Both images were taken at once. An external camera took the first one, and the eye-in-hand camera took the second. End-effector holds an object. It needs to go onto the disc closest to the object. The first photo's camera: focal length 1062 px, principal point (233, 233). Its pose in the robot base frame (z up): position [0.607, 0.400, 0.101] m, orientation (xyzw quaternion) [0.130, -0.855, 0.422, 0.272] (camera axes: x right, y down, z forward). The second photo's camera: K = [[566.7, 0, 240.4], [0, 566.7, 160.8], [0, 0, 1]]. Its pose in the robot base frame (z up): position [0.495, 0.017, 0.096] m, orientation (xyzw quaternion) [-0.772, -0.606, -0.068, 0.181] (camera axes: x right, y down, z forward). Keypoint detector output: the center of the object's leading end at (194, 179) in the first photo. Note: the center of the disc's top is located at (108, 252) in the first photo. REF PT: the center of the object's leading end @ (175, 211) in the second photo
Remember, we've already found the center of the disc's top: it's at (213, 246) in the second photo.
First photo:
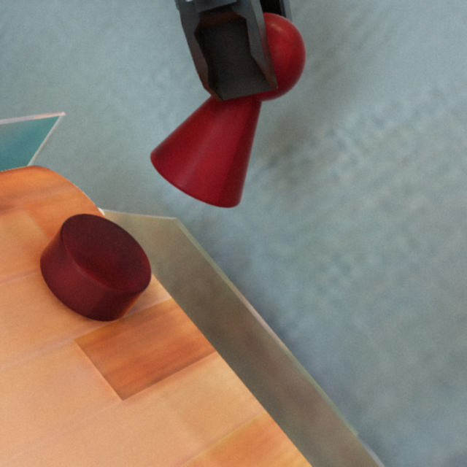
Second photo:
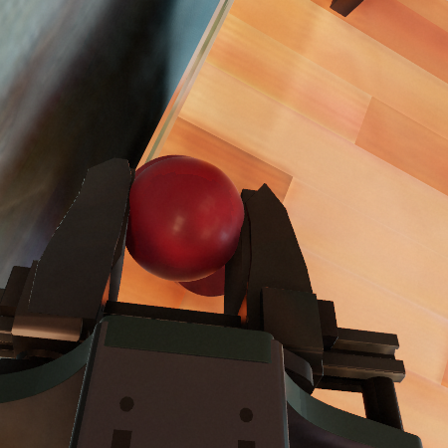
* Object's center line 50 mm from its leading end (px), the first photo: (257, 67)
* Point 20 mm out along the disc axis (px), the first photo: (135, 217)
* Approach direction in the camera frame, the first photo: [-0.58, 0.65, 0.50]
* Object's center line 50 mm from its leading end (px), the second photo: (182, 217)
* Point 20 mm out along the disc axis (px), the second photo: (227, 243)
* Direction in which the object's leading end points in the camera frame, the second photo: [-0.15, 0.05, 0.99]
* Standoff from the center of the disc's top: 34.6 mm
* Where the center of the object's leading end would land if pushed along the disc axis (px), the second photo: (157, 221)
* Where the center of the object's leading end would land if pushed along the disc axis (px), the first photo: (146, 238)
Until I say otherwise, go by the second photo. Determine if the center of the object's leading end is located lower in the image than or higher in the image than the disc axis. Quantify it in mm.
Higher, 9.7 mm
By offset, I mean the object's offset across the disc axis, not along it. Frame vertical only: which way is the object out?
Toward the top
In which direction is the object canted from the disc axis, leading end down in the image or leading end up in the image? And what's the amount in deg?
Up, 8.8°
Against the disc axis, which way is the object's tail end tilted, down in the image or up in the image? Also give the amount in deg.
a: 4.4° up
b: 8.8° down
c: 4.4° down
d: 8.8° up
b
